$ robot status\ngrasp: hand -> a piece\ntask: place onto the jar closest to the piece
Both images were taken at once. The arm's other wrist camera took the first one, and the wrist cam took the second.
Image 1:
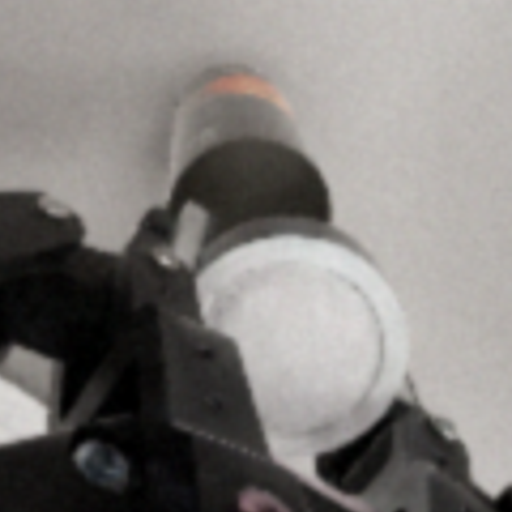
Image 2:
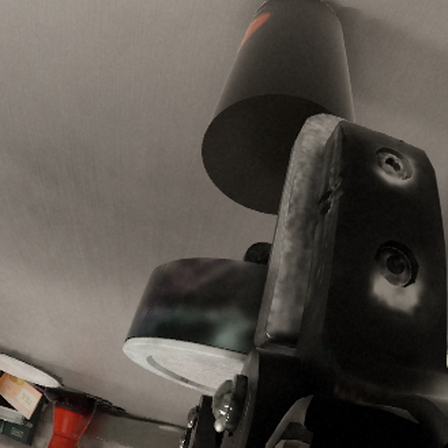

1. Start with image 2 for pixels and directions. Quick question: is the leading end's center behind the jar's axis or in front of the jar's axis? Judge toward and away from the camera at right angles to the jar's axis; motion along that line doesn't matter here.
in front
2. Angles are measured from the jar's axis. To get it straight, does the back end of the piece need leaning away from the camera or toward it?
Toward the camera
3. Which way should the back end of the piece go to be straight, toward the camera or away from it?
Toward the camera, by 6°.
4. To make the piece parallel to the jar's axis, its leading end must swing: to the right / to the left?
left
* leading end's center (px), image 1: (284, 321)
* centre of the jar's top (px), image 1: (249, 217)
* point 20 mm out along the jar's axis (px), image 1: (256, 254)
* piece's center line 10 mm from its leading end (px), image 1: (287, 345)
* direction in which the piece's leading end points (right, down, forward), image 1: [0.01, -0.22, 0.97]
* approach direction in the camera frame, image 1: [-0.06, -0.35, 0.94]
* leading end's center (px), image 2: (258, 318)
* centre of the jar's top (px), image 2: (279, 162)
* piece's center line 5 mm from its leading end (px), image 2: (252, 345)
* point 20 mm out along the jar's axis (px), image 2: (271, 222)
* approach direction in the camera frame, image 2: [0.14, -0.80, 0.58]
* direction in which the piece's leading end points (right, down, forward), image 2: [0.23, -0.84, 0.48]
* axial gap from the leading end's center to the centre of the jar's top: 44.9 mm
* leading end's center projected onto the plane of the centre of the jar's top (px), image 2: (281, 152)
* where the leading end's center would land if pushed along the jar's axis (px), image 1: (262, 223)
